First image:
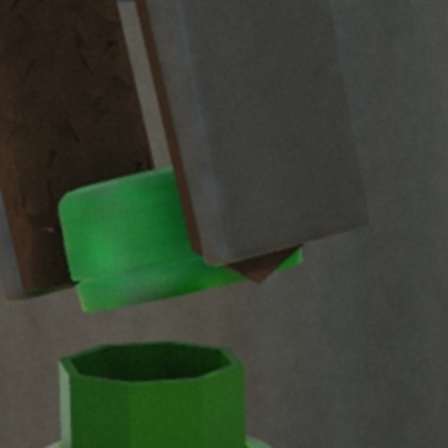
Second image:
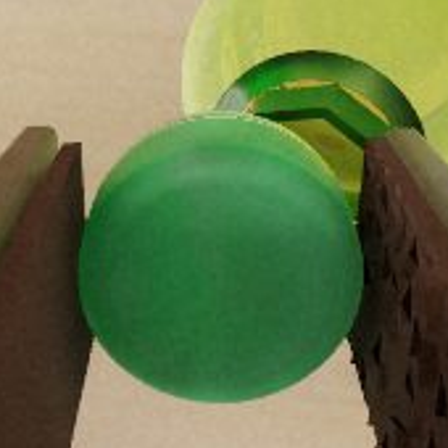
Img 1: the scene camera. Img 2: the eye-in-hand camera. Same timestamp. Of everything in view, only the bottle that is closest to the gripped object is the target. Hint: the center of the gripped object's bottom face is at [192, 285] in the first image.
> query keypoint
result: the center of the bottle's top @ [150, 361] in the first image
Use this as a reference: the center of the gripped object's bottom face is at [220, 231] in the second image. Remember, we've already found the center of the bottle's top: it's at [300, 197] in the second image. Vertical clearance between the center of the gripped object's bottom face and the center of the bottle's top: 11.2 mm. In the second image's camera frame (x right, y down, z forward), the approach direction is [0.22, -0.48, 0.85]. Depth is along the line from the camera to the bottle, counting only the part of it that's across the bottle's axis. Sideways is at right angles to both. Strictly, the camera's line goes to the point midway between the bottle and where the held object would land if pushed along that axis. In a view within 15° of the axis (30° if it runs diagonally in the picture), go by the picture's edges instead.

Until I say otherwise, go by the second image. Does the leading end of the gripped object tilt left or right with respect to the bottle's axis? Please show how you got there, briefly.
Leading end at [220, 231]
10 mm back along its center line: [220, 268]
If it were straight, that would be at [197, 270]
The difference has a component of 20.2 px right
At about 9.48 px/mm, that's 20.2 / 9.48 = 2.1 mm
Its back end leans asin(2.1 / 10) = 12° that way, so its leading end points left
So: left
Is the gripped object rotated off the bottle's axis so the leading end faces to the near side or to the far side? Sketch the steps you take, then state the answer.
Leading end at [220, 231]
10 mm back along its center line: [220, 268]
If it were straight, that would be at [197, 270]
The difference has a component of 10.2 px to the near side
At about 8.1 px/mm, that's 10.2 / 8.1 = 1.3 mm
Its back end leans asin(1.3 / 10) = 7° that way, so its leading end points to the far side
So: far side
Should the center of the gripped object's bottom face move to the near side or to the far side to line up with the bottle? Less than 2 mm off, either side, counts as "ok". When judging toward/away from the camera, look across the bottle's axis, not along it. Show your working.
The second image: leading end at [220, 231], bottle at [300, 197]
The first image: leading end at [192, 285], bottle at [150, 361]
Let g be the gap along the axis, d the offset away from the second image's camera, and s the offset to the right in the second image
s ≈ -6.9 mm
In the second image it looks 7.2 mm out along the axis: 0.4 g + 0.91 d + 0.08 s = 7.2
In the first image it looks 9.7 mm out along the axis: 0.97 g + 0.08 d + 0.22 s = 9.7
Solving: g = 11.3 mm, d = 3.6 mm
So: near side
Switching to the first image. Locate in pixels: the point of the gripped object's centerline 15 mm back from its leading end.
[166, 172]
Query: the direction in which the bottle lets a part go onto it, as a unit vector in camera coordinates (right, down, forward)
[0.04, 0.98, 0.21]
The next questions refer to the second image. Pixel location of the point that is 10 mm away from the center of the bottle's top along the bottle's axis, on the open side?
[287, 229]
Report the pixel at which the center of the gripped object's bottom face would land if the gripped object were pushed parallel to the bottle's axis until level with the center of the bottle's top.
[241, 195]
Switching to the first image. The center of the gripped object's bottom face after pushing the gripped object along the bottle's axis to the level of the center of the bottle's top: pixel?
[195, 369]
